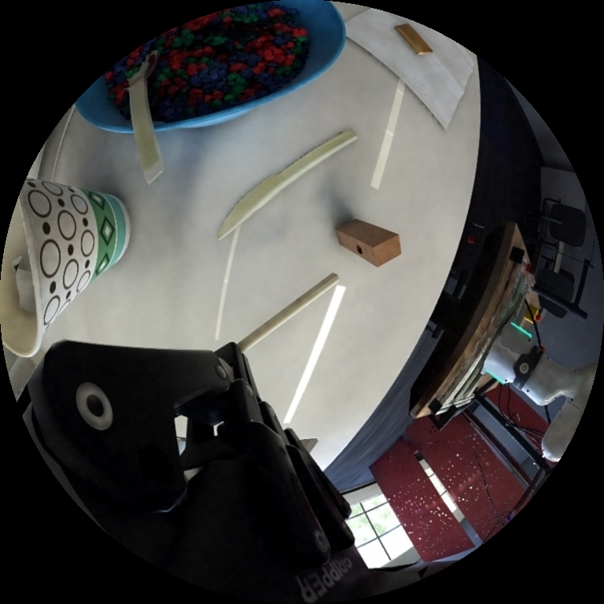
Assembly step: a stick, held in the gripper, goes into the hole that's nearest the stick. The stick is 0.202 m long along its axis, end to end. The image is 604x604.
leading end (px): [336, 276]
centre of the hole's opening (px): [359, 249]
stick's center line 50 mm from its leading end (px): [276, 321]
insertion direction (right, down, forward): [0.87, -0.48, 0.06]
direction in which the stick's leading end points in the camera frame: [0.75, -0.57, 0.32]
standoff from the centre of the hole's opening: 27 mm
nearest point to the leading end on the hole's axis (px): [327, 266]
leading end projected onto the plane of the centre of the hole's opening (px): [368, 259]
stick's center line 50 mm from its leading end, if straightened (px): [269, 312]
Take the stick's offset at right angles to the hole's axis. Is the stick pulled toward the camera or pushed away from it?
pulled
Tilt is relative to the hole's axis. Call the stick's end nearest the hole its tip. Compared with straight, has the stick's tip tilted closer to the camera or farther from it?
Farther from the camera.
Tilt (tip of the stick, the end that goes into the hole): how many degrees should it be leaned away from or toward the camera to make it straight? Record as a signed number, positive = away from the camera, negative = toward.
-16°
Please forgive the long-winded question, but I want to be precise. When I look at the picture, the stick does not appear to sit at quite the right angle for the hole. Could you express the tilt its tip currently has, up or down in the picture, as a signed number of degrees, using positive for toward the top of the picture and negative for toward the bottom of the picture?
+7°
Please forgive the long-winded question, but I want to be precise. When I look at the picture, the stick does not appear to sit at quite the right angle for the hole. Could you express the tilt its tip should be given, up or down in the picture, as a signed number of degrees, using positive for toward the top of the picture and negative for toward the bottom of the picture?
-7°
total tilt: 17°
